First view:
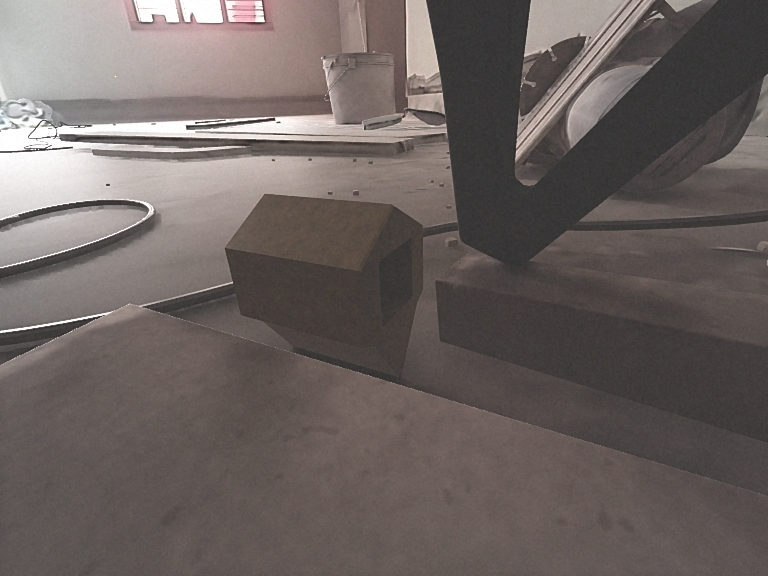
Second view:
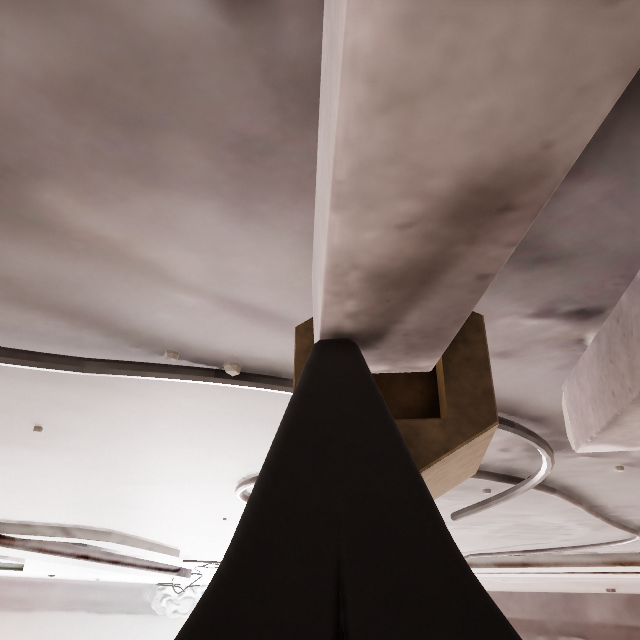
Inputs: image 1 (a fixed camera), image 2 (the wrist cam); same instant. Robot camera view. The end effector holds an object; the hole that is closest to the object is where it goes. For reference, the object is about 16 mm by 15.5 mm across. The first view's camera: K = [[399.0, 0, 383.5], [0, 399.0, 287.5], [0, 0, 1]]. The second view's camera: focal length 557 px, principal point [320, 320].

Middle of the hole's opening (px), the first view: [397, 281]
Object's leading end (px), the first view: [453, 295]
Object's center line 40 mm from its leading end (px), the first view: [664, 342]
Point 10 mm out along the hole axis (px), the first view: [437, 288]
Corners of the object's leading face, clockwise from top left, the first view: [432, 278], [469, 251], [471, 309], [437, 341]
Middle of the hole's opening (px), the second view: [389, 370]
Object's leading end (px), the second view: [369, 322]
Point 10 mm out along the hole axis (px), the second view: [386, 345]
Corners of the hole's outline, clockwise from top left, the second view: [337, 328], [438, 322], [447, 417], [338, 421]
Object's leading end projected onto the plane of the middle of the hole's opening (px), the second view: [375, 358]
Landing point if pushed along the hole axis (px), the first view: [401, 285]
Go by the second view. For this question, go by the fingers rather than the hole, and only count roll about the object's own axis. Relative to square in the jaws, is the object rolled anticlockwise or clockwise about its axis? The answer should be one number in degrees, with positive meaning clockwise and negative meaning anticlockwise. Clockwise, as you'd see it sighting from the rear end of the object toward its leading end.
0
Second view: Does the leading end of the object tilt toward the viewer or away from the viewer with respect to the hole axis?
Away
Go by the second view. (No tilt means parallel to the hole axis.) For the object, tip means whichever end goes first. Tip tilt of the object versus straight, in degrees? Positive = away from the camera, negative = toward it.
+4°
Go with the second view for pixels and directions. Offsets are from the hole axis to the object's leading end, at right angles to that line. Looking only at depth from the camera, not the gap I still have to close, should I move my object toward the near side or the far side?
Toward the near side.
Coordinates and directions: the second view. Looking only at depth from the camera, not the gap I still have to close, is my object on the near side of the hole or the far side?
It's on the far side.
